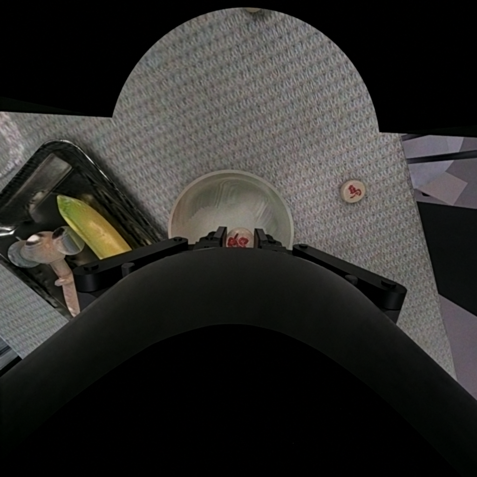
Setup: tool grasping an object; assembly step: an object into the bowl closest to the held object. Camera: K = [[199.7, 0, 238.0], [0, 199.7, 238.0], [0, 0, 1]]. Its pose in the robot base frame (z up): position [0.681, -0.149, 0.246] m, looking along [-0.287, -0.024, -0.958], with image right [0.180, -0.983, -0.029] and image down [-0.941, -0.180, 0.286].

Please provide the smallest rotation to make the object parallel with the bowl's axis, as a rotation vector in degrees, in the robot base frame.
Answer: [-1, 4, 0]
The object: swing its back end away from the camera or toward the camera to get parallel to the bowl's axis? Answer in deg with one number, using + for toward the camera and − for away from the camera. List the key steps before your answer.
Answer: If it were straight, the object would be seen about 17° from end-on
It's seen about 21° from end-on
Its back end leans 21 - 17 = 4° away from the camera, so its leading end points toward the camera
Final answer: 4
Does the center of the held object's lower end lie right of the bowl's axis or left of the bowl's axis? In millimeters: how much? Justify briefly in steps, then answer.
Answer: Leading end at (240, 239), bowl at (230, 235)
Gap along the axis ≈ 15.7 mm
Pushed straight in, it lands at (240, 234)
Its miss has a component of 9.6 px right
Scale that way ≈ 1.04 px/mm
Offset = 9.6 / 1.04 = 9.2 mm
Final answer: Right, 9.2 mm
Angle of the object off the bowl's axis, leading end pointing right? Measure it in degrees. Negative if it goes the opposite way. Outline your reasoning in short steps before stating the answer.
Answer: Leading end at (240, 239)
10 mm back along its center line: (239, 243)
If it were straight, that would be at (239, 242)
The difference has a component of 0.3 px right
At about 1.2 px/mm, that's 0.3 / 1.2 = 0.2 mm
Its back end leans asin(0.2 / 10) = 1° that way, so its leading end points left
Final answer: -1
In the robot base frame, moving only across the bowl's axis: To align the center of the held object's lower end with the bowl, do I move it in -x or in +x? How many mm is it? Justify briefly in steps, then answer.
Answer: Move right ≈ -9.2 mm, along [0.02, -1.00, 0.00]
Move away from the camera ≈ 2.7 mm, along [-1.00, -0.02, 0.00]
x: -9.2 × 0.02 + 2.7 × -1.0 = -2.9 mm
Final answer: -x, 2.9 mm
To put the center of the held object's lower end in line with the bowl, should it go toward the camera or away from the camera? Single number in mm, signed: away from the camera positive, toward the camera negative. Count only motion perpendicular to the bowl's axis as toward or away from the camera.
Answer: 2.7
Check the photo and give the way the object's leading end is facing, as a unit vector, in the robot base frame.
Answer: [0.07, 0.02, -1.00]
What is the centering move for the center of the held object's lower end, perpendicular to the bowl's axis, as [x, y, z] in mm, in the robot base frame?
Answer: [-2.9, 9.2, 0.0]
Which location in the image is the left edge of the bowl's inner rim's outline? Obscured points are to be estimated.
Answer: (171, 226)
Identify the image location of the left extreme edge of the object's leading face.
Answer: (226, 237)
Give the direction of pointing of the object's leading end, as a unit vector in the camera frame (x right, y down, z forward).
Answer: [0.02, -0.35, 0.94]
